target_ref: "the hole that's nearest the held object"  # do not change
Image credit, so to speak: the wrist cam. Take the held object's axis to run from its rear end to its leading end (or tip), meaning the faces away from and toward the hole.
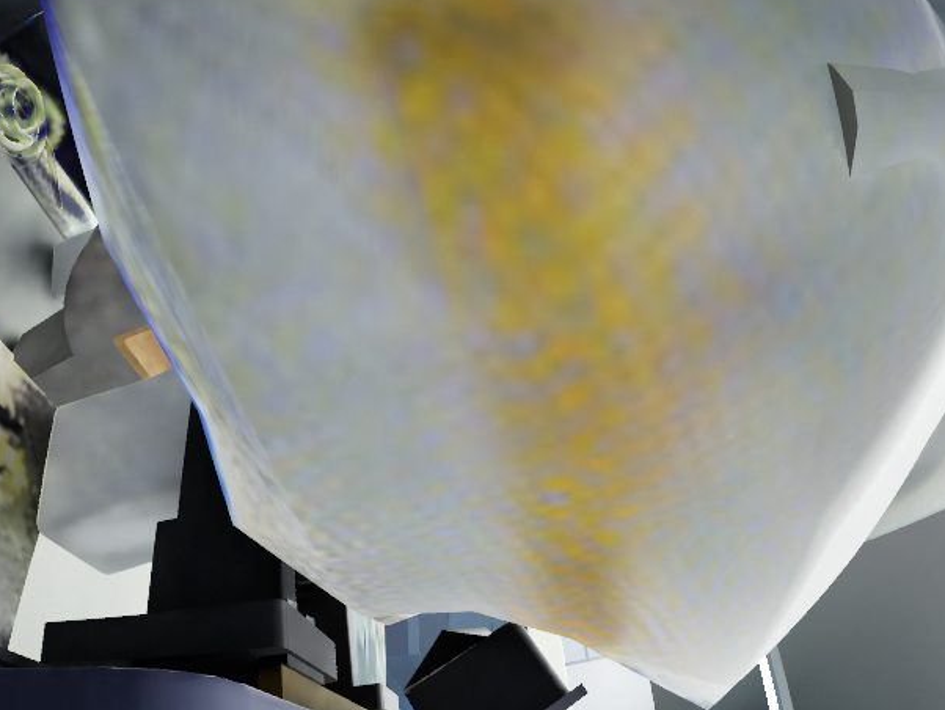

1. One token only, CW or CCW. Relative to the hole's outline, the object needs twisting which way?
CCW

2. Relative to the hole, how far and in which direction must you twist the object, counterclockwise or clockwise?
Twist it 3° counterclockwise.

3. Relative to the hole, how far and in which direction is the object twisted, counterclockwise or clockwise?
It's twisted 3° clockwise.

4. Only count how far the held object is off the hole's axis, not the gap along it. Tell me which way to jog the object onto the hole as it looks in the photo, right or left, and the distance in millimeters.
Right, 13.8 millimeters

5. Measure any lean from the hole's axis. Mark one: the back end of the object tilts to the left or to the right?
right

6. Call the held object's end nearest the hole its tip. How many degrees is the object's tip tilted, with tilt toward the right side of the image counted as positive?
-9°
